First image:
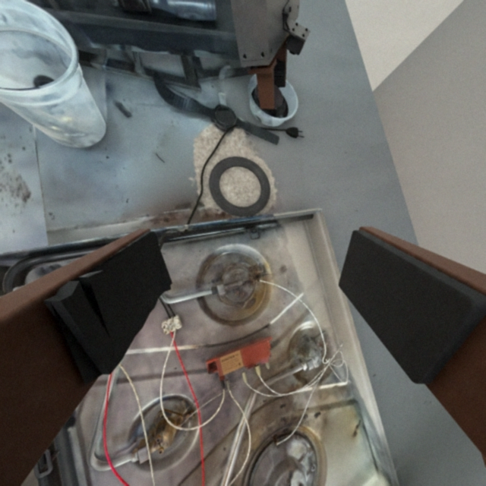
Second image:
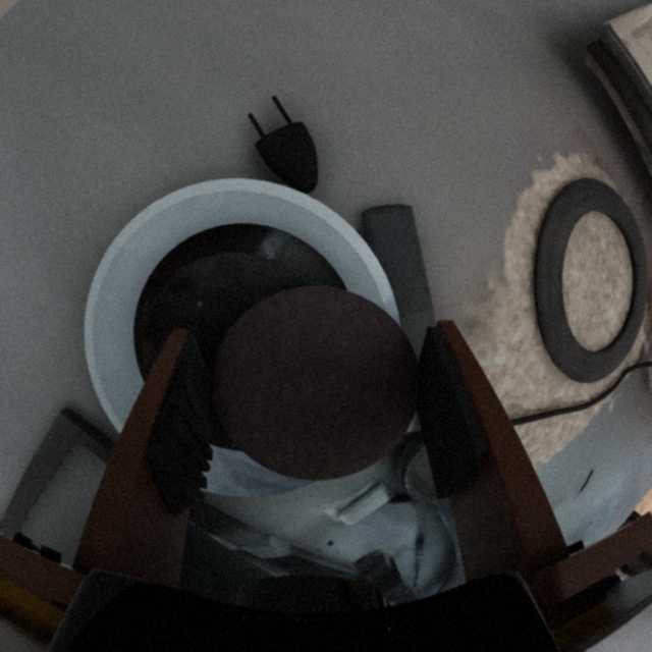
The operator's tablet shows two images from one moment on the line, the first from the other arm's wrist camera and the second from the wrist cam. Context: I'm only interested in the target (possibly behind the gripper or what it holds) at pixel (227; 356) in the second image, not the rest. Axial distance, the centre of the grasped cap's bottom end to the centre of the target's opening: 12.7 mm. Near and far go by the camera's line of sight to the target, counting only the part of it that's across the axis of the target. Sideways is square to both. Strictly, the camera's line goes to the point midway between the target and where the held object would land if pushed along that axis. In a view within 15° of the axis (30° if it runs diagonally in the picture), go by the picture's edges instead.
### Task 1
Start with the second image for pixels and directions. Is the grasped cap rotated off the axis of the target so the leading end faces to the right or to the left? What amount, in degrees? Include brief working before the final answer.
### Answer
Leading end at (316, 389)
10 mm back along its center line: (316, 403)
If it were straight, that would be at (318, 403)
The difference has a component of 2.4 px to the left
At about 3.9 px/mm, that's 2.4 / 3.9 = 0.6 mm
Its tail end leans asin(0.6 / 10) = 3° that way, so its leading end points to the right
So: 3° right
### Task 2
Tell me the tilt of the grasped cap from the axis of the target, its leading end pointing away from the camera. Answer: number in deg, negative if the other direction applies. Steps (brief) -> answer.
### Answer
Leading end at (316, 389)
10 mm back along its center line: (316, 403)
If it were straight, that would be at (318, 403)
The difference has a component of 0.9 px further from the camera
At about 3.66 px/mm, that's 0.9 / 3.66 = 0.2 mm
Its tail end leans asin(0.2 / 10) = 1° that way, so its leading end points nearer to the camera
So: -1
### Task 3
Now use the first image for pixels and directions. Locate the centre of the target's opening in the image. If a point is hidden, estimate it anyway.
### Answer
(274, 95)
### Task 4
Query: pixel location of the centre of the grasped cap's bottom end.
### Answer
(268, 95)
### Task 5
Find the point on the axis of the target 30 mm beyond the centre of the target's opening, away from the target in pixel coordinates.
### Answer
(281, 79)
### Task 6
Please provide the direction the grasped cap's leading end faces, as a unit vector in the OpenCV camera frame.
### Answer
[-0.28, 0.19, 0.94]
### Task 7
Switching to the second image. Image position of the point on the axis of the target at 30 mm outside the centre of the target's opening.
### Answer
(202, 388)
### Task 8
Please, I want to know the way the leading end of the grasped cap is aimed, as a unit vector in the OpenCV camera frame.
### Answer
[-0.03, -0.17, 0.99]
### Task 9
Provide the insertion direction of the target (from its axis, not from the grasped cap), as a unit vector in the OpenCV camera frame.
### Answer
[-0.09, -0.16, 0.98]
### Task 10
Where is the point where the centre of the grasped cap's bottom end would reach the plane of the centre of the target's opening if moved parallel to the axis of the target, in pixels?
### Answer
(313, 375)
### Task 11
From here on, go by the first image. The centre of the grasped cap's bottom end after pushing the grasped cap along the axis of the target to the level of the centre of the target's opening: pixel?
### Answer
(266, 102)
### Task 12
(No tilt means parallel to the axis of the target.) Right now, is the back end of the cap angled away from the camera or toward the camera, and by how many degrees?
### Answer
Away from the camera, 4 degrees
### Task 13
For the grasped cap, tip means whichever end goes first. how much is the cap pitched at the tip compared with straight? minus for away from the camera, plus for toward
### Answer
+4°
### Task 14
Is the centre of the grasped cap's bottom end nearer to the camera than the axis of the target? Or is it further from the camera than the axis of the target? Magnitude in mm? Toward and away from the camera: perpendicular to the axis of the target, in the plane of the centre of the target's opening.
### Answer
26.5 mm nearer
